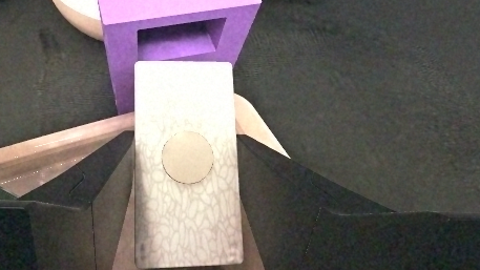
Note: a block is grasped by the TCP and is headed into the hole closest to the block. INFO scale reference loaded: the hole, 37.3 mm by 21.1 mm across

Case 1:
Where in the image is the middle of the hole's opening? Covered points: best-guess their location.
(180, 41)
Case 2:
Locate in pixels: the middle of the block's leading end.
(180, 69)
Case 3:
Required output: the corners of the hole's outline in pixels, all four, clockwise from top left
(136, 30), (226, 16), (215, 51), (138, 64)
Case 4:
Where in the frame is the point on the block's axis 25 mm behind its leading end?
(182, 131)
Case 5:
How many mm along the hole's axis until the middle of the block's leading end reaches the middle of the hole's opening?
14 mm
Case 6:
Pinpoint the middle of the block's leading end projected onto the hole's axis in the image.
(189, 67)
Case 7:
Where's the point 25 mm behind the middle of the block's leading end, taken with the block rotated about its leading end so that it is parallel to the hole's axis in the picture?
(199, 123)
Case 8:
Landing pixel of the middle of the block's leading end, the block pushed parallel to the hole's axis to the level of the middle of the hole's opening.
(171, 43)
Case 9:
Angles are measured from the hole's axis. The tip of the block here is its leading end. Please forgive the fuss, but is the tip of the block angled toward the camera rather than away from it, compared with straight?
Yes
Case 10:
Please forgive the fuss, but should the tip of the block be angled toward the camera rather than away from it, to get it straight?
No
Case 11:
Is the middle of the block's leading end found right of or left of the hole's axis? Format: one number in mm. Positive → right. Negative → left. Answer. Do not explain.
-4
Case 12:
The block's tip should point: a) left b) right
a
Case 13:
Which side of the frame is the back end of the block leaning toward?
Left
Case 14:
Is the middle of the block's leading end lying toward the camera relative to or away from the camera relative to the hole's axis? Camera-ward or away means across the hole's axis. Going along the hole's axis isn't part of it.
toward
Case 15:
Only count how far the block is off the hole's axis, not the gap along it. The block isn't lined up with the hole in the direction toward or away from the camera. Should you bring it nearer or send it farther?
Farther
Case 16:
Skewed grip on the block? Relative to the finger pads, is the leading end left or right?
left
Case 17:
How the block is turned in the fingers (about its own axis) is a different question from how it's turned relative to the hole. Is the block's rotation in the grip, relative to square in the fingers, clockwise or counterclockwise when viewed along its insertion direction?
Clockwise
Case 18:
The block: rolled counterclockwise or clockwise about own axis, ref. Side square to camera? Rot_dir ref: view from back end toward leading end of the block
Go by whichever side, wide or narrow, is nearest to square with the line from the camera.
clockwise
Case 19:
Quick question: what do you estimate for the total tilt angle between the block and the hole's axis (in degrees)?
22
